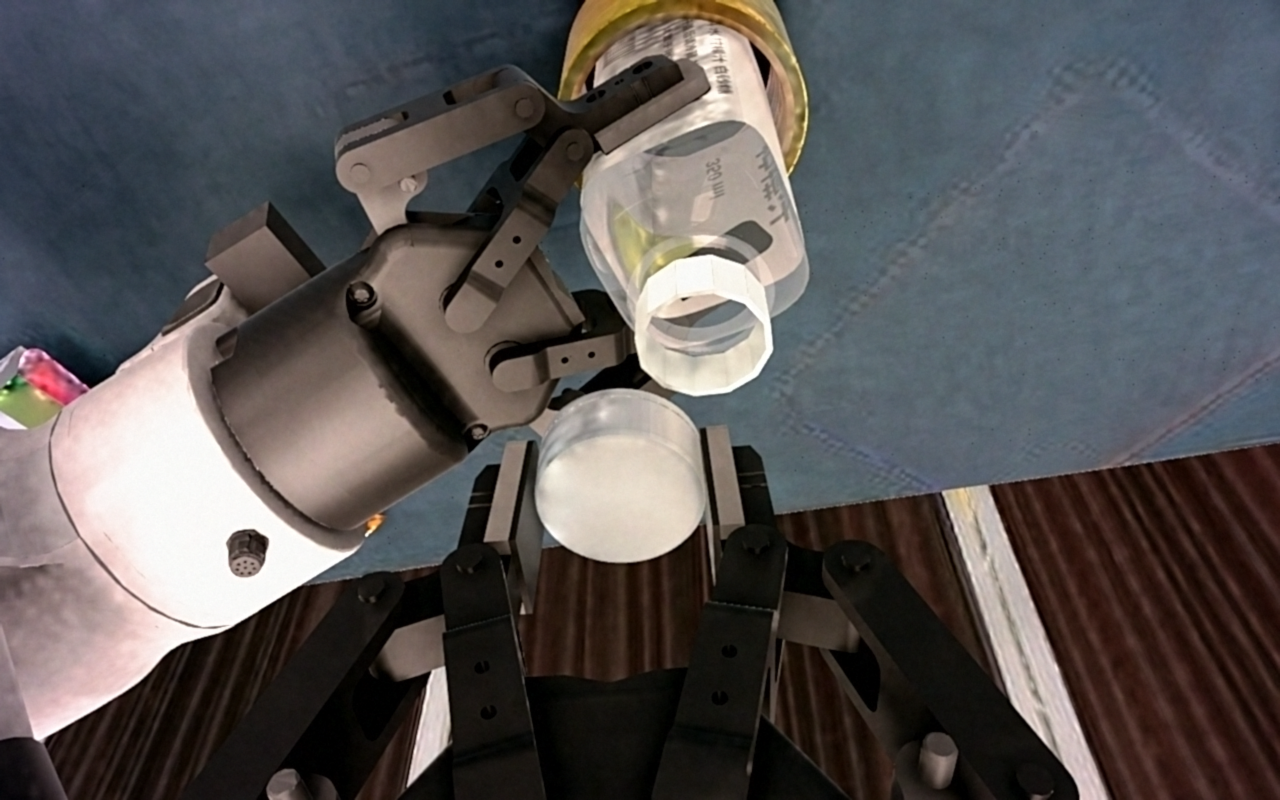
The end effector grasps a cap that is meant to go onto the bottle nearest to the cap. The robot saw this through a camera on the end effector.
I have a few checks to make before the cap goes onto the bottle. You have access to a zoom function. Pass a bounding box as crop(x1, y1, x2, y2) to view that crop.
crop(340, 200, 830, 690)
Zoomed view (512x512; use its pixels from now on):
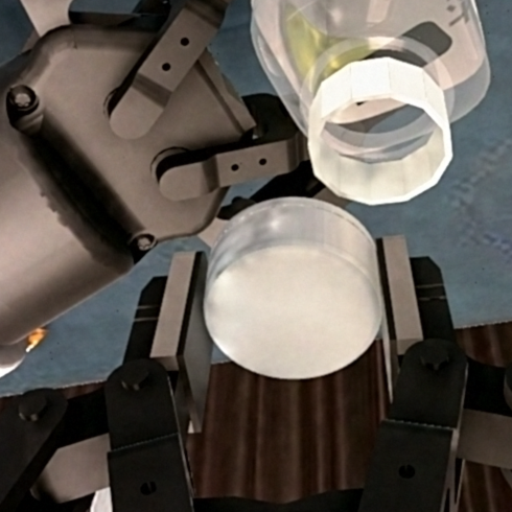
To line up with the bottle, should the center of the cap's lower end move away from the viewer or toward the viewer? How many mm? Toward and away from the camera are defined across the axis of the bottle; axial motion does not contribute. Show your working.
Leading end at (294, 267), bottle at (380, 151)
Gap along the axis ≈ 20.3 mm
Pushed straight on, it lands at (295, 209)
Its miss has a component of 55.5 px away from the viewer
Scale that way ≈ 3.02 px/mm
Offset = 55.5 / 3.02 = 18.4 mm
So: Toward, 18.4 mm
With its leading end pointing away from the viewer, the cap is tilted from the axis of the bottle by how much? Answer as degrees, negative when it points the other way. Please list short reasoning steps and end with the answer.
If it were straight, the cap would be seen about 47° from end-on
It's seen about 38° from end-on
Its back end leans 47 - 38 = 9° toward the viewer, so its leading end points away from the viewer
So: 9
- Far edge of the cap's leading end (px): (298, 331)
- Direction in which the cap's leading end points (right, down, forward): [0.00, -0.55, 0.83]
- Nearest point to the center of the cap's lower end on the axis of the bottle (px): (385, 209)
